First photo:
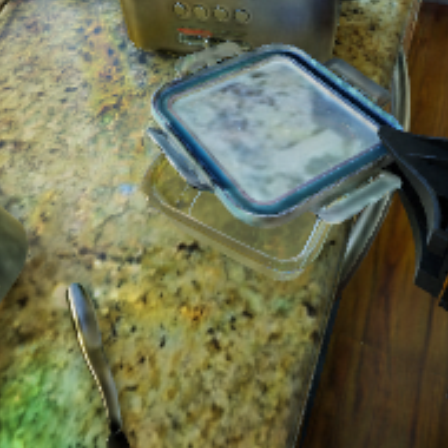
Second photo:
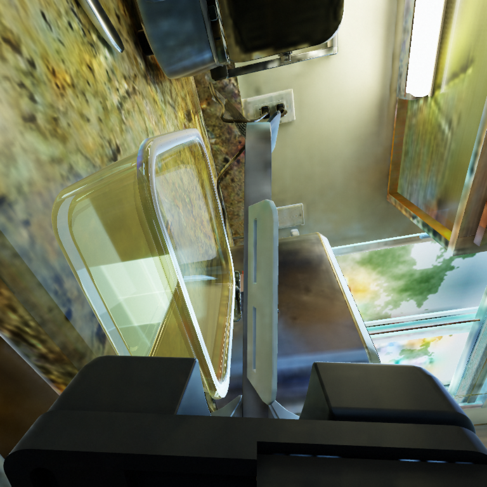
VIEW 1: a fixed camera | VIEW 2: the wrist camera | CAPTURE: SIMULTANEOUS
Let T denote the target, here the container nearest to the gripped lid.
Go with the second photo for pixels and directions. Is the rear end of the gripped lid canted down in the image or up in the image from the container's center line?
Down
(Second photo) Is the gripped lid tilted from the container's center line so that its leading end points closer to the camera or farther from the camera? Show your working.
If it were straight, the gripped lid would be seen about 85° from end-on
It's seen about 88° from end-on
Its rear end leans 88 - 85 = 3° farther from the camera, so its leading end points closer to the camera
Answer: Closer
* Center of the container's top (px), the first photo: x=254, y=159
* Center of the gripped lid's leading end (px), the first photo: x=271, y=124
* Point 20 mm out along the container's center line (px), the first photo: x=252, y=145
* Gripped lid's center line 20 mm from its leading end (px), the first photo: x=273, y=107
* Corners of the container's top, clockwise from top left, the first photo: x=217, y=73, x=375, y=126, x=307, y=283, x=128, y=193
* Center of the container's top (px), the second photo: x=211, y=244
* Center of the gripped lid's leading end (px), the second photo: x=248, y=272
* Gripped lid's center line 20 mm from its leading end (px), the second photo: x=275, y=272
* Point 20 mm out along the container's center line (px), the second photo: x=237, y=239
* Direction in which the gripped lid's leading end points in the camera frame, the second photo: [-1.00, -0.01, 0.05]
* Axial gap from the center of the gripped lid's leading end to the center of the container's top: 23.8 mm
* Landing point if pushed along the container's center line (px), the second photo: x=218, y=276
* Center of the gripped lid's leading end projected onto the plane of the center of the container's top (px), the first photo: x=272, y=141
